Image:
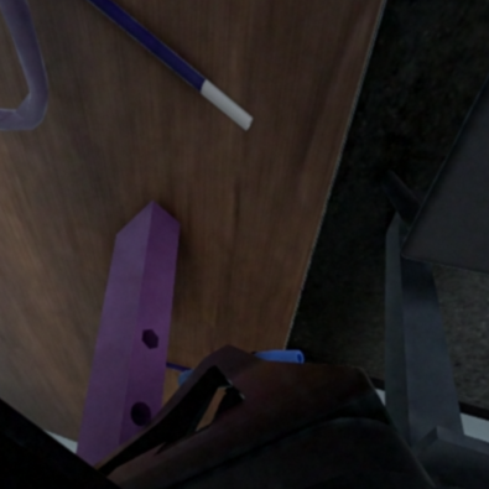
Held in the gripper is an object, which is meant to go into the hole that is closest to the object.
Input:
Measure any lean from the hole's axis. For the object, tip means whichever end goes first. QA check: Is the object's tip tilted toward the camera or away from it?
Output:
The tip is tilted 6.2° away from the camera.
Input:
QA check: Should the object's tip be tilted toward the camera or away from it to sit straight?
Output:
The tip should be tilted 6.2° toward the camera.
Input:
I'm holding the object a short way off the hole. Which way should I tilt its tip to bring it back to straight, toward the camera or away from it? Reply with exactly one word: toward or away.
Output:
toward
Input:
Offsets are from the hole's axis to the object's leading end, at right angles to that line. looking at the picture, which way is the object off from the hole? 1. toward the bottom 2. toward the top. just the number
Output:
2
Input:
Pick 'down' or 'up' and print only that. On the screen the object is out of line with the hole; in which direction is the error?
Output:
up
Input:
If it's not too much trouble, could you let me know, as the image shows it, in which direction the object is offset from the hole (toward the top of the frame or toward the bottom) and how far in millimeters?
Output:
Toward the top of the frame, 8.5 mm
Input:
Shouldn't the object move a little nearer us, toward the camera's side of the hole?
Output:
Yes
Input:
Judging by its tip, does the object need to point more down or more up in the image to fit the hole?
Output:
down
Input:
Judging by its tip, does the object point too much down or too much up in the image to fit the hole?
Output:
up
